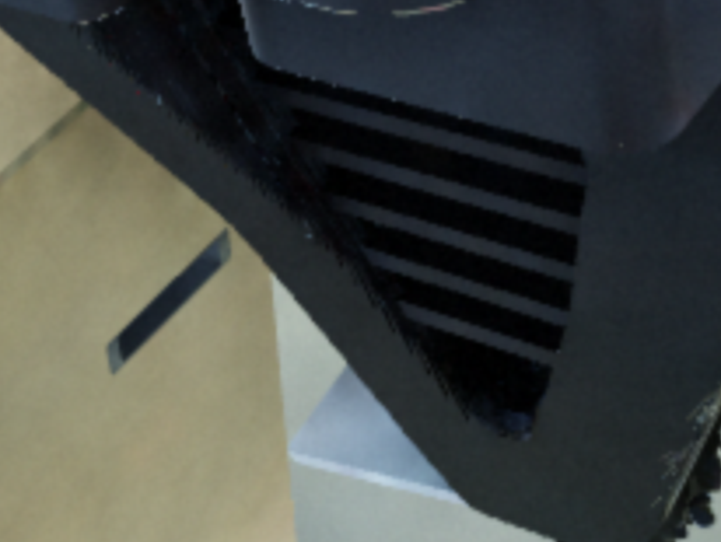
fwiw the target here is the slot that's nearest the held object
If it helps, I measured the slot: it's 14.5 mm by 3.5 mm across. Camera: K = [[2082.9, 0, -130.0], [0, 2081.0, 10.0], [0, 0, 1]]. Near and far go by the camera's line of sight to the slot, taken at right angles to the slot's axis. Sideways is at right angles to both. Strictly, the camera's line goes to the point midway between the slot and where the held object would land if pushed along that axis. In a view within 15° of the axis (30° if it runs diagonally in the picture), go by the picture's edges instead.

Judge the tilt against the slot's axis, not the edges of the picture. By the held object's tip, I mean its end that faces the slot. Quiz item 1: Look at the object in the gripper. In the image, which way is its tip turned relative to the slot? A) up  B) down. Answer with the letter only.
B
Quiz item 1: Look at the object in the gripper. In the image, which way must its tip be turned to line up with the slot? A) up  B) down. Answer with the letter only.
A
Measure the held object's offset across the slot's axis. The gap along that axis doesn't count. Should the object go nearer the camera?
Yes
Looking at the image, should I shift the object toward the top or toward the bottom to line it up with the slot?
Shift it toward the top of the image.
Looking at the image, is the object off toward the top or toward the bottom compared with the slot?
It's off toward the bottom of the image.
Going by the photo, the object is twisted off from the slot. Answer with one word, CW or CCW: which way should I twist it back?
CW
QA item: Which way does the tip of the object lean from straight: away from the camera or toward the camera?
The tip leans 15.2° away from the camera.
